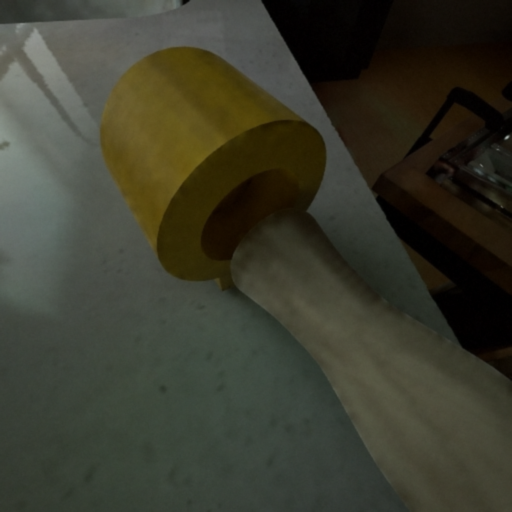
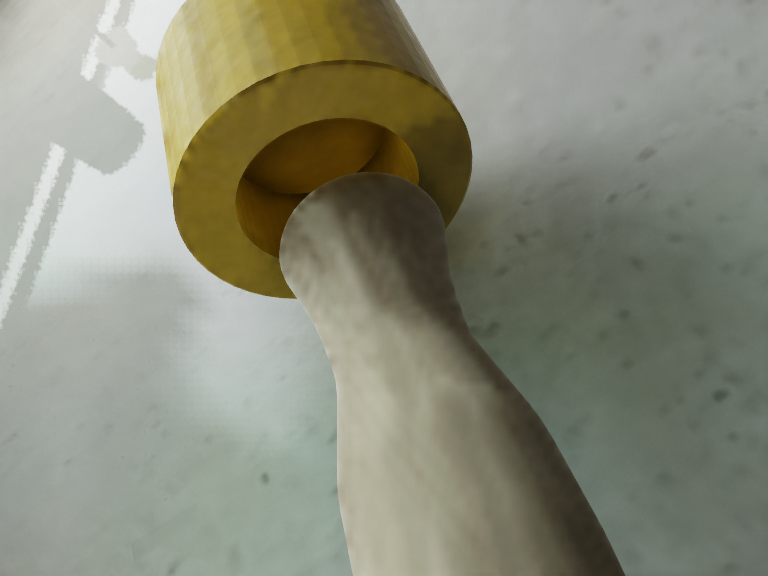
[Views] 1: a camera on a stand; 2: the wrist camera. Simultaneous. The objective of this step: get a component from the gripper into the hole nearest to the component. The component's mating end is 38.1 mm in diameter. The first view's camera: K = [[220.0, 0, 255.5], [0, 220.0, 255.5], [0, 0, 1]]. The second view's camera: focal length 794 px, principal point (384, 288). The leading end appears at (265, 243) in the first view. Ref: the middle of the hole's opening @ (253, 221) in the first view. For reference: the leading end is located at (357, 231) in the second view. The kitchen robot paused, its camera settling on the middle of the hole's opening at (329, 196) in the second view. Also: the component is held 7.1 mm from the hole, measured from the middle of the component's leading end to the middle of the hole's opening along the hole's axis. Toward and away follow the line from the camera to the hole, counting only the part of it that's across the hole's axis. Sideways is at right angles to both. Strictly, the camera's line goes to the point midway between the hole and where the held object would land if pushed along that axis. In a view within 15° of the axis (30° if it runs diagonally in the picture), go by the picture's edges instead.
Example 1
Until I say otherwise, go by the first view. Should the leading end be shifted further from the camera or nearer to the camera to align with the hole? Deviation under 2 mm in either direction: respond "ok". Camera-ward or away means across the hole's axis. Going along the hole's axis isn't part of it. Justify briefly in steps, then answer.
The first view: leading end at (265, 243), hole at (253, 221)
The second view: leading end at (357, 231), hole at (329, 196)
Let g be the gap along the axis, d the offset away from the first view's camera, and s the offset to the right in the first view
s ≈ -2.0 mm
In the first view it looks 9.7 mm out along the axis: 0.87 g + 0.49 d + 0.01 s = 9.7
In the second view it looks 3.6 mm across the axis (right is positive): 0.69 d + 0.72 s = 3.6
Solving: g = 7.1 mm, d = 7.3 mm
So: Nearer
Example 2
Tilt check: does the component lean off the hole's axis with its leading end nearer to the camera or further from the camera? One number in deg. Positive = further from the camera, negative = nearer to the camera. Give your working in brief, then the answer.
Leading end at (265, 243)
50 mm back along its center line: (373, 354)
If it were straight, that would be at (363, 359)
The difference has a component of 2.8 px nearer to the camera
At about 0.87 px/mm, that's 2.8 / 0.87 = 3.2 mm
Its rear end leans asin(3.2 / 50) = 4° that way, so its leading end points further from the camera
So: 4
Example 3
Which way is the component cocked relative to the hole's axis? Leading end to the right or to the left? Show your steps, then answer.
Leading end at (265, 243)
50 mm back along its center line: (373, 354)
If it were straight, that would be at (363, 359)
The difference has a component of 10.5 px to the right
At about 3.38 px/mm, that's 10.5 / 3.38 = 3.1 mm
Its rear end leans asin(3.1 / 50) = 4° that way, so its leading end points to the left
So: Left
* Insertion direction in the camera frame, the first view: [-0.58, -0.73, 0.37]
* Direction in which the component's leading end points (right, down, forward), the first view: [-0.60, -0.67, 0.43]
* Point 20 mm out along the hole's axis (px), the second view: (349, 256)
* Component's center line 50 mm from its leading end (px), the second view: (417, 395)
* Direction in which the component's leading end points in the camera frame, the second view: [-0.25, -0.66, 0.71]
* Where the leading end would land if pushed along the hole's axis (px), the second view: (350, 211)
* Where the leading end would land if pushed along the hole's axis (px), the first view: (255, 231)
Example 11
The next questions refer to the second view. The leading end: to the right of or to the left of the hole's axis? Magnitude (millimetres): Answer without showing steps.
Right, 3.5 mm
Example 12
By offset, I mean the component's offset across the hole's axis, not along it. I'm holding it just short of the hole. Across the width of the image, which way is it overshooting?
To the right.
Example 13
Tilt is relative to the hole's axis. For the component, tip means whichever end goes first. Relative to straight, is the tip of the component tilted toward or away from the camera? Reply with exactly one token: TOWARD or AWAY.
AWAY
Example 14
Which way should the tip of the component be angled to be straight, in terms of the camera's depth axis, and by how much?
Toward the camera, 5°
